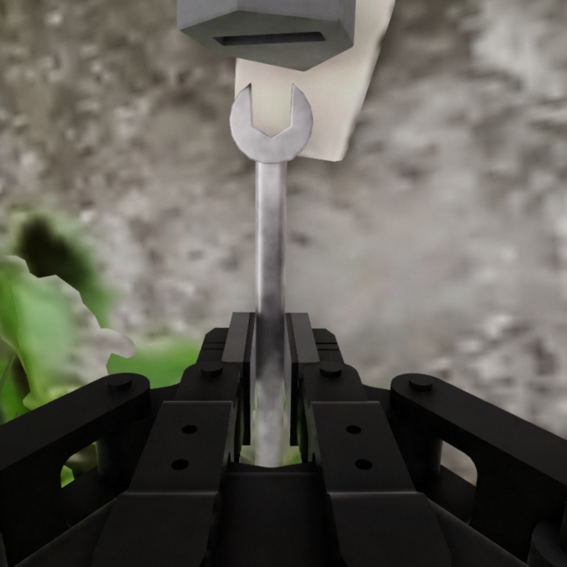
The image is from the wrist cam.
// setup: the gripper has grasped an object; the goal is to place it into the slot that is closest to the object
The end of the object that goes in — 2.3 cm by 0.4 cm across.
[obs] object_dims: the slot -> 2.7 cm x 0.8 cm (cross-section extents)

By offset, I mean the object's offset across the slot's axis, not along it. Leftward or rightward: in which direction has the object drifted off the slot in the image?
Rightward

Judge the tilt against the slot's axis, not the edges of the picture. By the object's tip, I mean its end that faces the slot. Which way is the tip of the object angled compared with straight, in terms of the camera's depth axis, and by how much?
Toward the camera, 1.8°

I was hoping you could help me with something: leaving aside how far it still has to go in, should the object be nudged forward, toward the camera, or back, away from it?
forward

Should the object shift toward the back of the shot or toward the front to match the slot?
Toward the front
